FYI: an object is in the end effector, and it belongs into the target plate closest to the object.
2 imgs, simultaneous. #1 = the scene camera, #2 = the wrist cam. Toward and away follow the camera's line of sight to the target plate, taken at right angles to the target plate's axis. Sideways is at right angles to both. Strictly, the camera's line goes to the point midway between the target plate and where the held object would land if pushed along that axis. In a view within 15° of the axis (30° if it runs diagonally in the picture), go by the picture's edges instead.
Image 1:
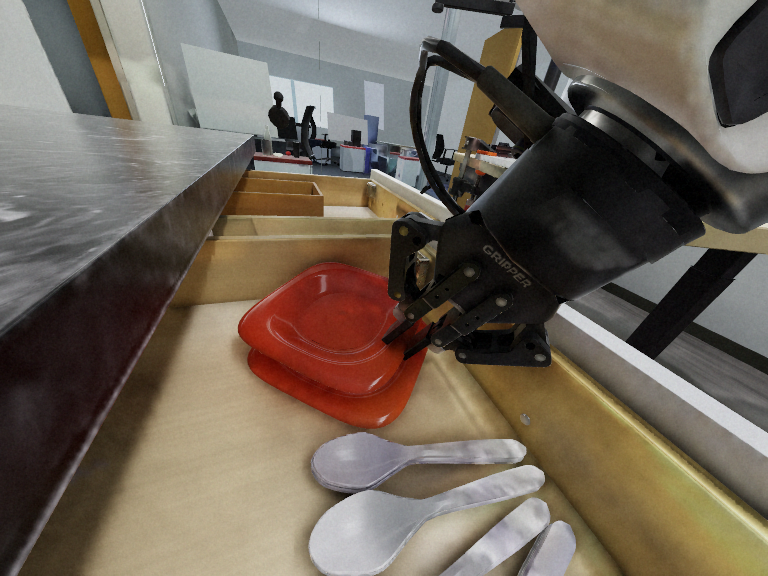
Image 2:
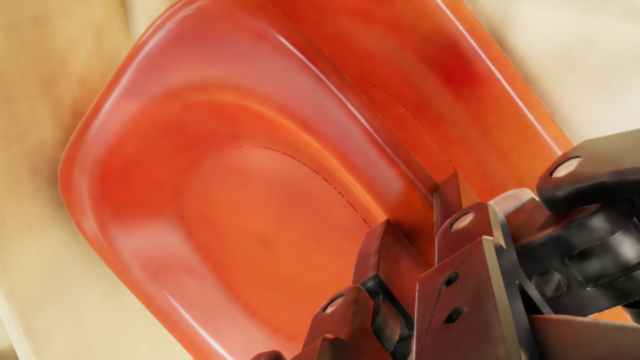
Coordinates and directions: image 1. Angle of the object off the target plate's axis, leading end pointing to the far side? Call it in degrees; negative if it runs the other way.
+4.0
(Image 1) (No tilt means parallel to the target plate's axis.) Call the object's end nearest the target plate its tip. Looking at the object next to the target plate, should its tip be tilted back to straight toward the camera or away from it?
Its tip should be tilted back toward the camera.
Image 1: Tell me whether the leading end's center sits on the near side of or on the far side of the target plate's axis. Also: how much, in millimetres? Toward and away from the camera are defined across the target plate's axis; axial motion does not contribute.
5 mm to the far side
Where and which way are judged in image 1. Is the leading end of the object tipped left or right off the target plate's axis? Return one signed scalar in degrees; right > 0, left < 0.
+1.9
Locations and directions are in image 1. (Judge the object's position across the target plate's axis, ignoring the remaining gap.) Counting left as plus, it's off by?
9 mm
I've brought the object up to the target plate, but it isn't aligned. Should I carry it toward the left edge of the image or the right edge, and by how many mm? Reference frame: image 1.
The right edge, 9 mm
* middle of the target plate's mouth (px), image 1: [349, 336]
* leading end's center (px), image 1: [341, 318]
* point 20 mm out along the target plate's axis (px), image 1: [350, 322]
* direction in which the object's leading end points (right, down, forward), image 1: [-0.10, 0.80, 0.59]
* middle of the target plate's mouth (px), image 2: [335, 209]
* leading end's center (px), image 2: [284, 251]
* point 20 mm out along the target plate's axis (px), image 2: [303, 241]
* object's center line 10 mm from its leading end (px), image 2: [268, 270]
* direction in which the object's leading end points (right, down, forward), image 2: [0.49, -0.54, 0.69]
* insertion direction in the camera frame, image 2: [0.54, -0.48, 0.69]
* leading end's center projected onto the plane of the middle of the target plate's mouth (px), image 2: [317, 219]
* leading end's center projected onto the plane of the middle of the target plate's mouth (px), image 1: [341, 333]
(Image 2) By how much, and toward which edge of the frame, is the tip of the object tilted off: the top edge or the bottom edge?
4.4° toward the top edge
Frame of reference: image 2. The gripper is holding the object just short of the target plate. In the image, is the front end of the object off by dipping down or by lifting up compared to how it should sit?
up
